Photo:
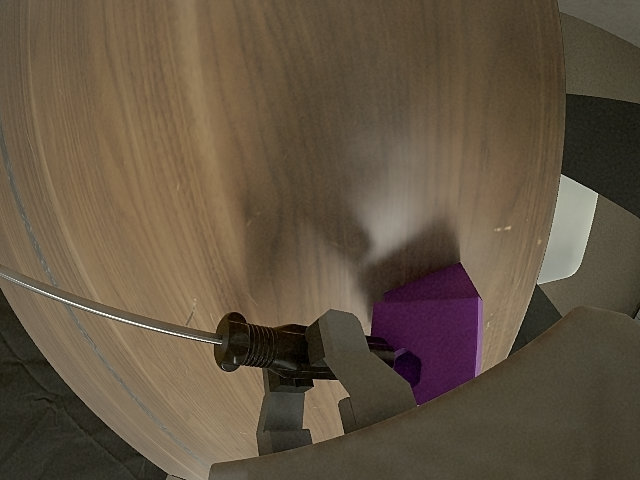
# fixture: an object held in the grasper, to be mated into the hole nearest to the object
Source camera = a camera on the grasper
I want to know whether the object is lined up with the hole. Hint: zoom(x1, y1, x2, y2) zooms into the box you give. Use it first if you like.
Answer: zoom(230, 270, 420, 460)
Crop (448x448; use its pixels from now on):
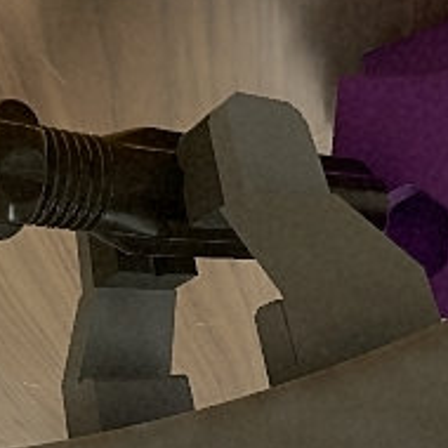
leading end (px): (360, 208)
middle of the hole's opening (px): (404, 236)
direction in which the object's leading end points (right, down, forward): [0.79, 0.31, 0.53]
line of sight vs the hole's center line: 25°
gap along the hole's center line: 0.003 m
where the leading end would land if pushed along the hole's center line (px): (366, 209)

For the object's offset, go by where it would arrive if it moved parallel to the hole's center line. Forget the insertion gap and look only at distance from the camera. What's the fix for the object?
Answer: Move it toward the camera.

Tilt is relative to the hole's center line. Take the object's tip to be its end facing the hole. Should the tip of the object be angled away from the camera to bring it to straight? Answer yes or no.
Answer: yes

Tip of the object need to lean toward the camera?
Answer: No

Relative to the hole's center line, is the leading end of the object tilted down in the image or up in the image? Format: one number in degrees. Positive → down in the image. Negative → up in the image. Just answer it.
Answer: 0
